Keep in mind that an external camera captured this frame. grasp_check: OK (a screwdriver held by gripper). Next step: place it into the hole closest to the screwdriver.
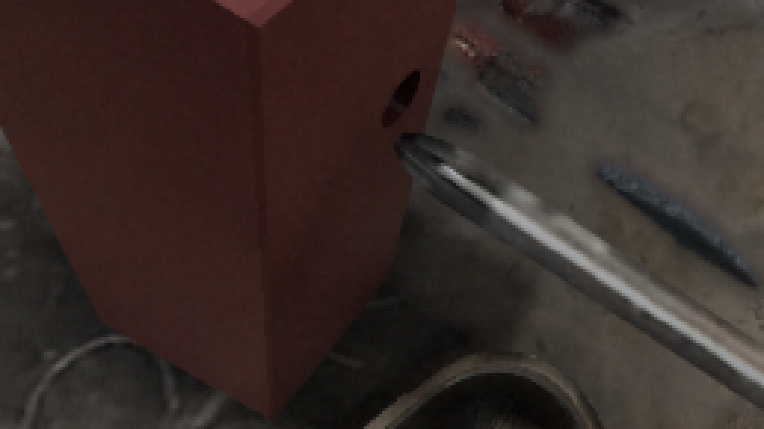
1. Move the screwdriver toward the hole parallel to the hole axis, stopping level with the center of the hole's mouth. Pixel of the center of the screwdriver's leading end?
(356, 114)
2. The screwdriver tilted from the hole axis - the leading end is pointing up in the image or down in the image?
Up
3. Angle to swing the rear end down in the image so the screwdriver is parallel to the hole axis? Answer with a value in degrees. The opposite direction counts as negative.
-2
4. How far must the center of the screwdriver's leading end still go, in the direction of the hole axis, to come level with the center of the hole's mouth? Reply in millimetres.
4 mm
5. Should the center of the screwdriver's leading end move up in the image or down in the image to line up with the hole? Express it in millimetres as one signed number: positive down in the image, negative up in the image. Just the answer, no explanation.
-4
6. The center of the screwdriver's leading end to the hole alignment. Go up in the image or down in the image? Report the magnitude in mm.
Up, 4 mm
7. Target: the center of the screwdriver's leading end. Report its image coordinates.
(396, 138)
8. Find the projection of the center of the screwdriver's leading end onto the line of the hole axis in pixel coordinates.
(435, 120)
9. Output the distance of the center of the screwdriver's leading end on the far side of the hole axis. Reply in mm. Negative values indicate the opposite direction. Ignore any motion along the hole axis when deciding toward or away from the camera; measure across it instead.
-9
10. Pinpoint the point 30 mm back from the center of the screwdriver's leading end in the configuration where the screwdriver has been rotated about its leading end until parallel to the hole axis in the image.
(672, 308)
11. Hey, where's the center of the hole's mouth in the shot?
(401, 99)
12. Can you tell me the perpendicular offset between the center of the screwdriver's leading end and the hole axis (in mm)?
10 mm
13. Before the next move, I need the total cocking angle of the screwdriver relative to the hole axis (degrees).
2°
